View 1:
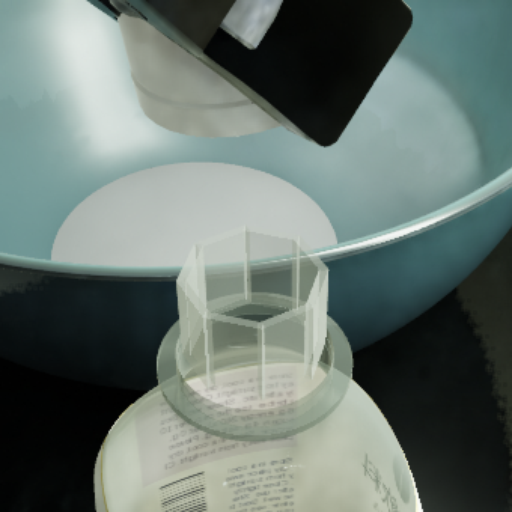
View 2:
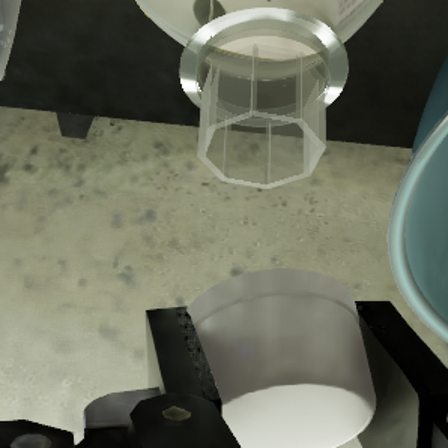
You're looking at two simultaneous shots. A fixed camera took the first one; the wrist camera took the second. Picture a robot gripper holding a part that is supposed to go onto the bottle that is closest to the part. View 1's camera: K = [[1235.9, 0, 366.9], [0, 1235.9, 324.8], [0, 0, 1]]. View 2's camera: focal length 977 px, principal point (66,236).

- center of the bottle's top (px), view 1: (252,274)
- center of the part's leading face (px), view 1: (242,78)
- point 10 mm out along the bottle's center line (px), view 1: (252,226)
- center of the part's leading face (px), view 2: (267,318)
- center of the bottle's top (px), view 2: (260,151)
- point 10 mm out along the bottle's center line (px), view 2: (258,195)
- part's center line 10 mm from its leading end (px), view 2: (276,369)
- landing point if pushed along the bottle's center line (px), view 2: (271,153)
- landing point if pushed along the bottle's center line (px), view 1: (246,267)
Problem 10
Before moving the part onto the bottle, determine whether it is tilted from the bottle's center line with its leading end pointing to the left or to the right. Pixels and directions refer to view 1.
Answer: right
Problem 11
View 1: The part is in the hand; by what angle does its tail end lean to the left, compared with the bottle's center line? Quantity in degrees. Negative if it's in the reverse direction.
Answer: +10
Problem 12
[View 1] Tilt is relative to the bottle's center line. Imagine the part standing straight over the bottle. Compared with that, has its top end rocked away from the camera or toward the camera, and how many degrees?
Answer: Away from the camera, 4 degrees.
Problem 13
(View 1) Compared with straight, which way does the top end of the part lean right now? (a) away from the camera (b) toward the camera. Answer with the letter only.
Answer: a
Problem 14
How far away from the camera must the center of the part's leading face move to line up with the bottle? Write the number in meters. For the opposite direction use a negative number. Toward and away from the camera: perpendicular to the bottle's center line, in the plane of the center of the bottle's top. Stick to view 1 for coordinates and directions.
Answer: -0.0018
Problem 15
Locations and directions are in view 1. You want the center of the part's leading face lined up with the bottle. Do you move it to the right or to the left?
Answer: right
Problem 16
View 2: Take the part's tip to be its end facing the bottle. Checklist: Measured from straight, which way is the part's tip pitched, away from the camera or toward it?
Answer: The tip is pitched 5° away from the camera.
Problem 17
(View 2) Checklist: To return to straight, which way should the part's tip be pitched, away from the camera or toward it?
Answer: The tip should be pitched 5° toward the camera.
